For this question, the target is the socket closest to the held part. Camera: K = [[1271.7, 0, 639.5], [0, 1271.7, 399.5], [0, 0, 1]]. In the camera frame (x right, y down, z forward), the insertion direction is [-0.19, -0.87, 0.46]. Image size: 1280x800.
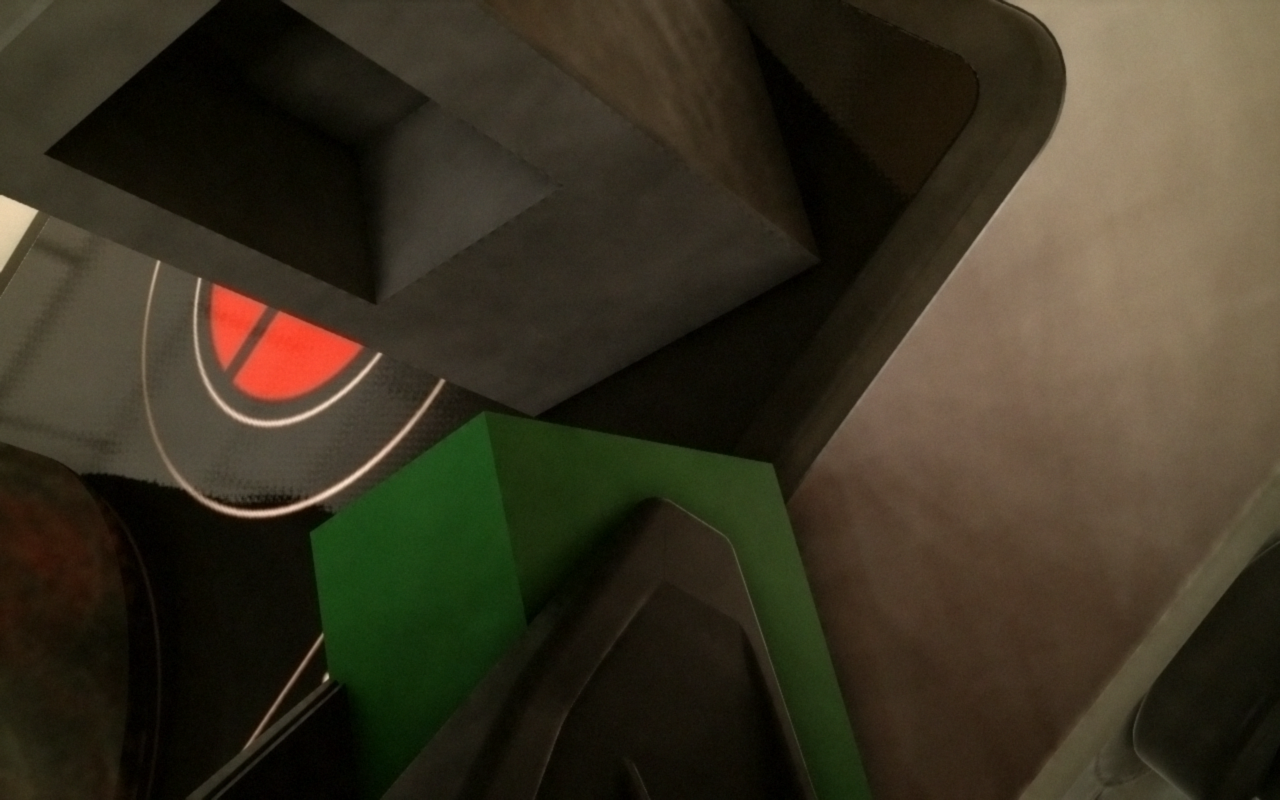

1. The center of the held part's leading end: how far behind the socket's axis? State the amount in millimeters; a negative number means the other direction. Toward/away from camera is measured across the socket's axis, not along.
17.4

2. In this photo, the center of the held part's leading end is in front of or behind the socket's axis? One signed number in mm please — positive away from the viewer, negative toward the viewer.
17.4

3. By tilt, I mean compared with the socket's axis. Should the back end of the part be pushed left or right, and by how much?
Left, 2°

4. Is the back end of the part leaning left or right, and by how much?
Right, 2°

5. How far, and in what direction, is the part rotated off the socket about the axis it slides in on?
9 degrees counterclockwise

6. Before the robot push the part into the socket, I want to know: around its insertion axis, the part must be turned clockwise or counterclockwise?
Clockwise

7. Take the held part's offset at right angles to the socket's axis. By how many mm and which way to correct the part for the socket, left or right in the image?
17.4 mm left

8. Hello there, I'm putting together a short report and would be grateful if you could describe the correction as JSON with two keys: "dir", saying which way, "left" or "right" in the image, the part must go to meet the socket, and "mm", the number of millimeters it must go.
{"dir": "left", "mm": 17.4}

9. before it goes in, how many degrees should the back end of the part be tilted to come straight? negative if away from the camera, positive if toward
+3°

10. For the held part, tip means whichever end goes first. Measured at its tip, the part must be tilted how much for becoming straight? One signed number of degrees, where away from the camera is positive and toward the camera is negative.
+3°

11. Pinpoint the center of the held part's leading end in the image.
(552, 496)

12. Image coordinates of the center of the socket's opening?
(322, 170)

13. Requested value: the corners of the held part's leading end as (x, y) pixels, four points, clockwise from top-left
(309, 532), (484, 410), (772, 463), (601, 557)

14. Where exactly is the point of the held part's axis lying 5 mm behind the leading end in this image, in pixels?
(563, 543)

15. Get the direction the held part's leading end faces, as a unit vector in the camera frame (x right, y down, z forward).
[-0.23, -0.89, 0.40]

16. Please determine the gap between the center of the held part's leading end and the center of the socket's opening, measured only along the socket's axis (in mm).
29.4 mm

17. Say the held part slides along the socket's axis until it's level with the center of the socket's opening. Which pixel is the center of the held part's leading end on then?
(509, 254)

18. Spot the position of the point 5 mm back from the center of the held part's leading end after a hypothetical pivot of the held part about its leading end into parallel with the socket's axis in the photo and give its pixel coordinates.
(561, 542)
